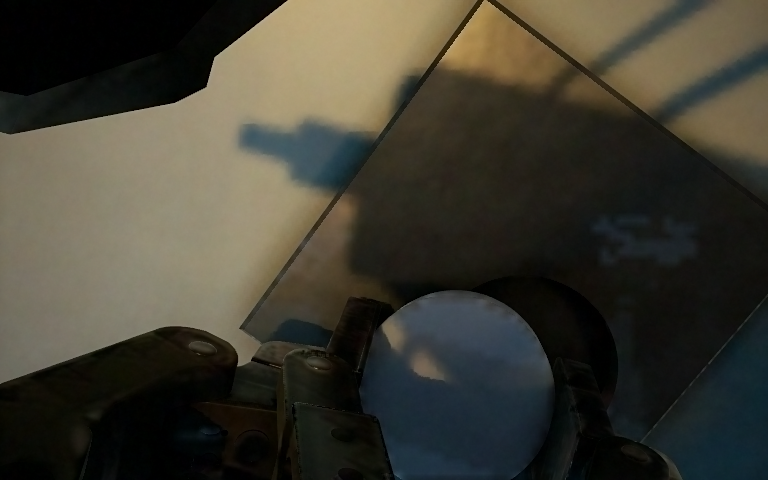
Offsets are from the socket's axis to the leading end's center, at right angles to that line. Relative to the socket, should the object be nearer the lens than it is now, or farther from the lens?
Nearer

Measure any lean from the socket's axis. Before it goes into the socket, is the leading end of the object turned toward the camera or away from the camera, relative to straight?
away

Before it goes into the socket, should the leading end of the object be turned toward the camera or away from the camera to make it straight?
toward

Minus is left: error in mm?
-14.2 mm

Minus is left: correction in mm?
14.2 mm
